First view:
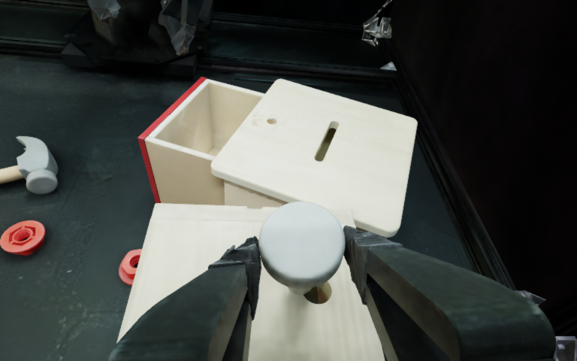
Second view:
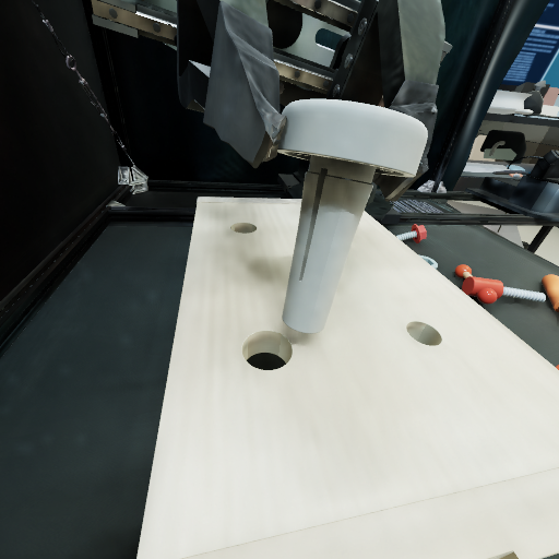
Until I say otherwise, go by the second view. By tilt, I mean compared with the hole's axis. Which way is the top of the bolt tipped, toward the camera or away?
away
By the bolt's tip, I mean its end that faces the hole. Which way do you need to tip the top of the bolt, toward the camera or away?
toward
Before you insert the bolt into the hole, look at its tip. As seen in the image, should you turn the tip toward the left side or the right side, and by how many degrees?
The right side, 4 degrees
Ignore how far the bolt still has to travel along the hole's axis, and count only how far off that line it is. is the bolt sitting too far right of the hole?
yes
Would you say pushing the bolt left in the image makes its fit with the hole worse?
No
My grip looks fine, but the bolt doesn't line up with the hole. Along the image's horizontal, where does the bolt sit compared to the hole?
To the right of it.
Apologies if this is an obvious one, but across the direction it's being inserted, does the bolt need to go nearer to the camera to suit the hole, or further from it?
nearer
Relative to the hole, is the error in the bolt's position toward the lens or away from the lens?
Away from the lens
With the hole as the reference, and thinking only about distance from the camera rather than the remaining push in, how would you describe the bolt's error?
Further from the camera than the target
